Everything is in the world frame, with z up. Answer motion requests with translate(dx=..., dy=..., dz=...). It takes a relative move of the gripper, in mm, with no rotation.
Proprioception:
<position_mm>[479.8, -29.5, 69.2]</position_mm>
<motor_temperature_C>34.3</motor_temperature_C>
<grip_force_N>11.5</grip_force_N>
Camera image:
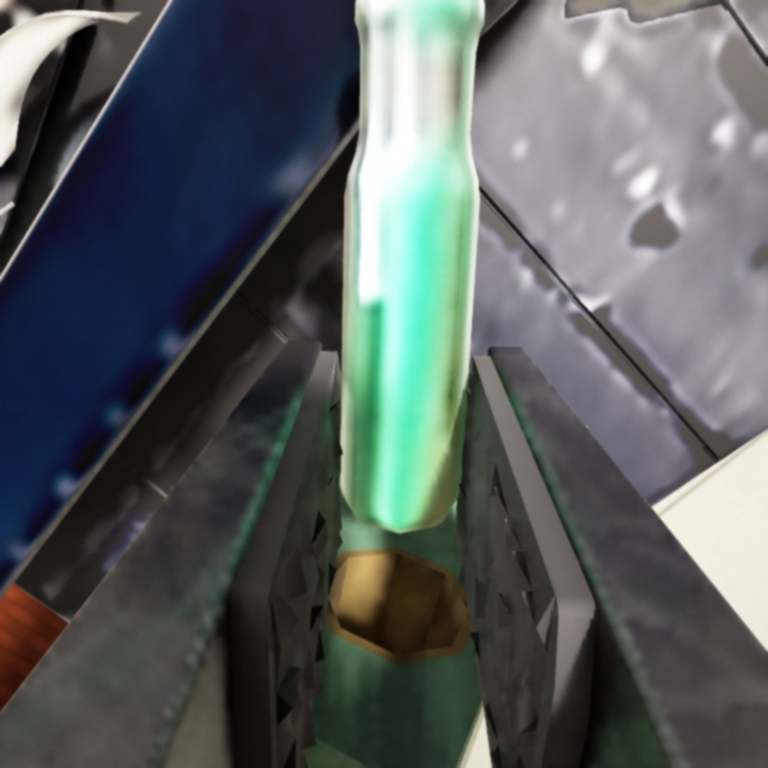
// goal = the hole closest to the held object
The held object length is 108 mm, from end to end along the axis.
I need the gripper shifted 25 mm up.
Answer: translate(dx=0.0, dy=0.0, dz=25.0)
